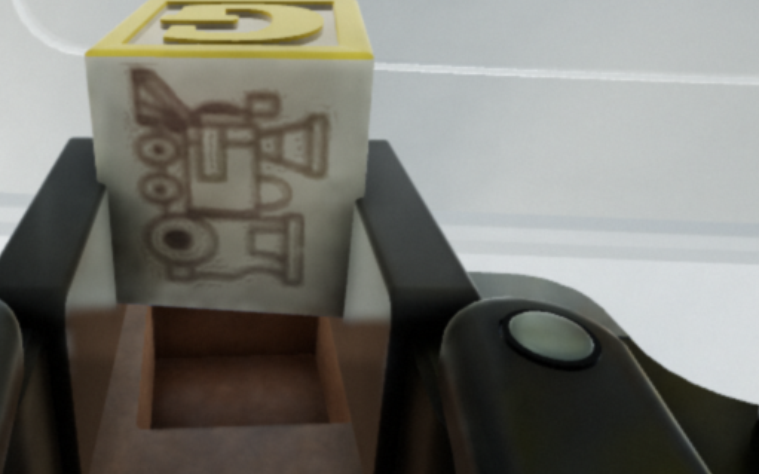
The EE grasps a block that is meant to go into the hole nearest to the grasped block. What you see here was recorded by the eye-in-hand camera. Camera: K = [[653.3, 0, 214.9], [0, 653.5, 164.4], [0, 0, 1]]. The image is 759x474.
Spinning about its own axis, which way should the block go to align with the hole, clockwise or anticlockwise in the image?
It should go anticlockwise.

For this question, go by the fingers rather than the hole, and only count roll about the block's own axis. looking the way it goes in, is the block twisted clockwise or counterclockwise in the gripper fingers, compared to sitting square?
clockwise

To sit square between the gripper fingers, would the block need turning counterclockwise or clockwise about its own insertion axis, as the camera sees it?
Counterclockwise

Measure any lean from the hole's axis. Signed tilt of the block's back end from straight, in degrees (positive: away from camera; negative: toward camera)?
+4°

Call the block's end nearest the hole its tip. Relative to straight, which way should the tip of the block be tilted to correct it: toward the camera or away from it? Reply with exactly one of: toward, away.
away

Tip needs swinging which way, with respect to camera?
Away from the camera.
